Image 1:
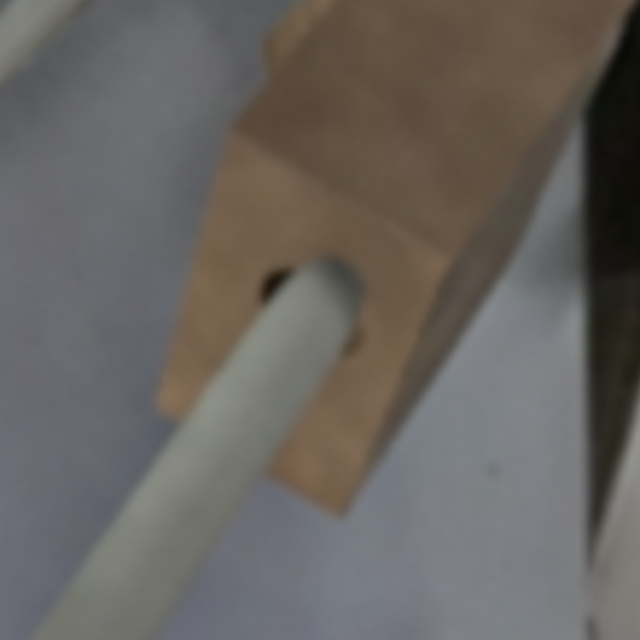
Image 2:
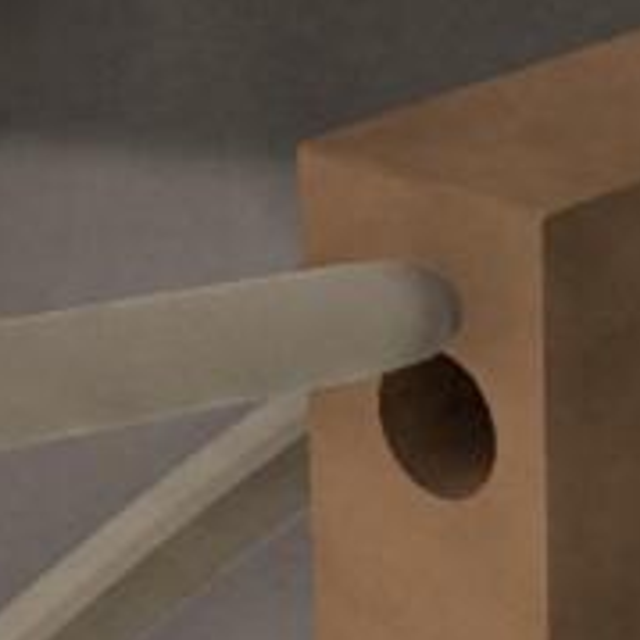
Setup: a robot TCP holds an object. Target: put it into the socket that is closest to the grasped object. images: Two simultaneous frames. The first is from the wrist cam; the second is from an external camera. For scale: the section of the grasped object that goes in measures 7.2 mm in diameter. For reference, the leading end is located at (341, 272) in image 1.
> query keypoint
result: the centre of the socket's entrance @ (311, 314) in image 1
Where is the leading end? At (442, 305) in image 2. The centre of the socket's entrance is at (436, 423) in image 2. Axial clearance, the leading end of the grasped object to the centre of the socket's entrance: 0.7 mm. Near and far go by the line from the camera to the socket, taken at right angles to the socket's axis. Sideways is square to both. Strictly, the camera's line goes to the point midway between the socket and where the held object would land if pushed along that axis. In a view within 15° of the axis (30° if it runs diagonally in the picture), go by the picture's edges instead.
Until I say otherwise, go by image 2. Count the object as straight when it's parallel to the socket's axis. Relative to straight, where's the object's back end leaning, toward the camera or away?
It's leaning toward the camera.
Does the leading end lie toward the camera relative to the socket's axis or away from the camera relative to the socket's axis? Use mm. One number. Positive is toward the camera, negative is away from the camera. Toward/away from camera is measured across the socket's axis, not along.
5.5
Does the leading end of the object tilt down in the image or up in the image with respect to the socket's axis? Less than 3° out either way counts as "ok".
down
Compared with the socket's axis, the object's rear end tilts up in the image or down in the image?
up
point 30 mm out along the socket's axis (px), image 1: (126, 567)
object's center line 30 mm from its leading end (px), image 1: (183, 507)
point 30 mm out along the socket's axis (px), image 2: (88, 567)
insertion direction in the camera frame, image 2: [0.60, -0.30, 0.74]
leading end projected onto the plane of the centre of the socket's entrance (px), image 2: (450, 302)
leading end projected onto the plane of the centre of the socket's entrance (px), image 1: (346, 266)
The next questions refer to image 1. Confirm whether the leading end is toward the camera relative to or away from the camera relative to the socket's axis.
toward
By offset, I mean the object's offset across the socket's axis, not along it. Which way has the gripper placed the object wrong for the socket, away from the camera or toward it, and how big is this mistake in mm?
Toward the camera, 8.8 mm.
